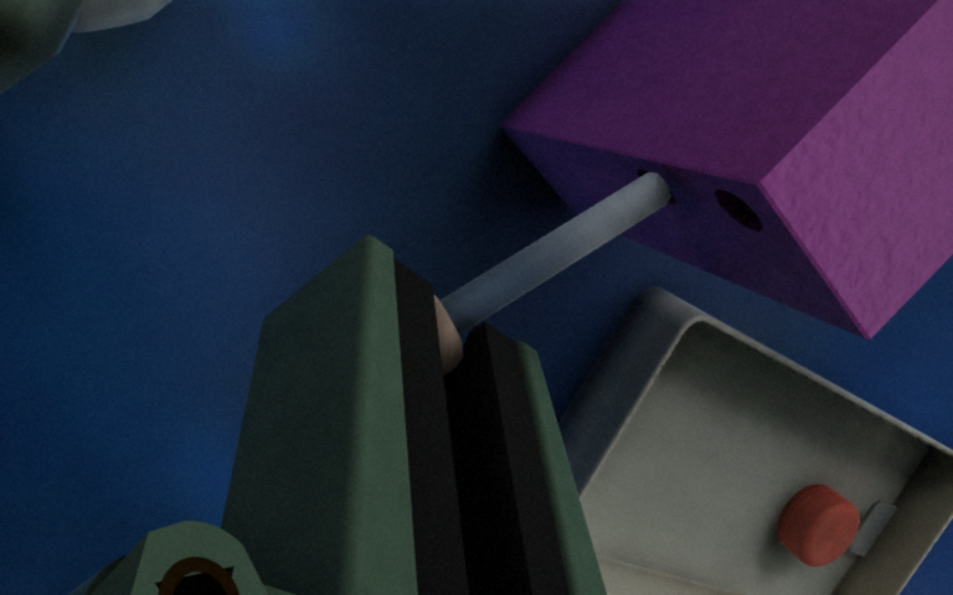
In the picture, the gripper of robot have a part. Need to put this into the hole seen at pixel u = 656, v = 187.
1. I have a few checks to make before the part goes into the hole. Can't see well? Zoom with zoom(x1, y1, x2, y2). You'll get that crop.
zoom(470, 100, 750, 380)
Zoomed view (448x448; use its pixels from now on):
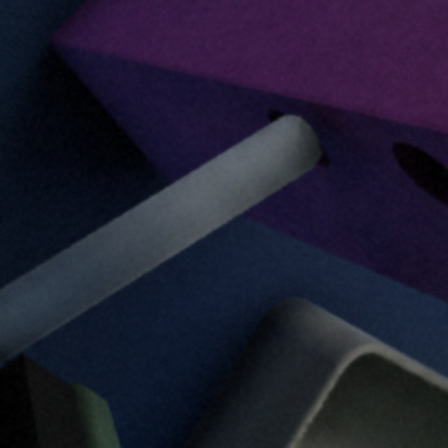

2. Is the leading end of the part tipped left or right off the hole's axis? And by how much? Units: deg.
14 degrees right

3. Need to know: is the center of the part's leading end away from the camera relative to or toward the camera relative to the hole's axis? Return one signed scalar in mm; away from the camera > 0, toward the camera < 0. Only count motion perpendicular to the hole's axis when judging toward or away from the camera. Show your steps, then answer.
Leading end at x=307, y=136, hole at x=298, y=138
Gap along the axis ≈ 1.8 mm
Pushed straight in, it lands at x=319, y=123
Its miss has a component of 25.4 px toward the camera
Scale that way ≈ 2.78 px/mm
Offset = 25.4 / 2.78 = 9.1 mm
So: -9.1

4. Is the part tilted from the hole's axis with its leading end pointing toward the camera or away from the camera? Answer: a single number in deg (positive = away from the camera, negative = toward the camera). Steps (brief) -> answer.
If it were straight, the part would be seen about 74° from end-on
It's seen about 65° from end-on
Its rear end leans 74 - 65 = 9° toward the camera, so its leading end points away from the camera
So: 9

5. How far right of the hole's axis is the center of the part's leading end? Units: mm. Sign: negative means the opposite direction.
0.5

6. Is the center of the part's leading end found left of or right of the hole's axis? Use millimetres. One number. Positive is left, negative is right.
-0.5
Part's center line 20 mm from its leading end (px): x=141, y=235
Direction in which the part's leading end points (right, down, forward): [0.85, -0.51, 0.17]
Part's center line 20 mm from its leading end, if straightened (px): x=167, y=278
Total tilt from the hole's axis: 16 degrees
